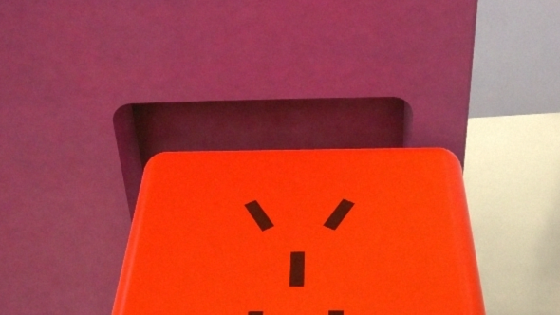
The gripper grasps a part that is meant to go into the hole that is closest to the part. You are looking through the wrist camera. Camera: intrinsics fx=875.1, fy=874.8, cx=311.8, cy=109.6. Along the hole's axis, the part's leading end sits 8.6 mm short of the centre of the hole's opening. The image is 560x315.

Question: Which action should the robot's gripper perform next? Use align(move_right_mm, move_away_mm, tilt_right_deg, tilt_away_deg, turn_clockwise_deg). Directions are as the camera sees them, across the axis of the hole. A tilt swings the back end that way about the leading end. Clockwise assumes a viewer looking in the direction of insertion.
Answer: align(-8.3, -0.1, 1, -7, 0)
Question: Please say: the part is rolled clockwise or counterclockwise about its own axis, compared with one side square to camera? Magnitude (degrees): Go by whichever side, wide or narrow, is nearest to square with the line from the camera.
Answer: 3° counterclockwise
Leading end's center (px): (307, 242)
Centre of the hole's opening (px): (269, 215)
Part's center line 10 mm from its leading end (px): (306, 280)
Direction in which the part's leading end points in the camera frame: [0.01, -0.65, 0.76]
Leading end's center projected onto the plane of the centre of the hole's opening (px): (307, 216)
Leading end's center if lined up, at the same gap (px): (268, 241)
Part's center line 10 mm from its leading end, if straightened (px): (307, 275)
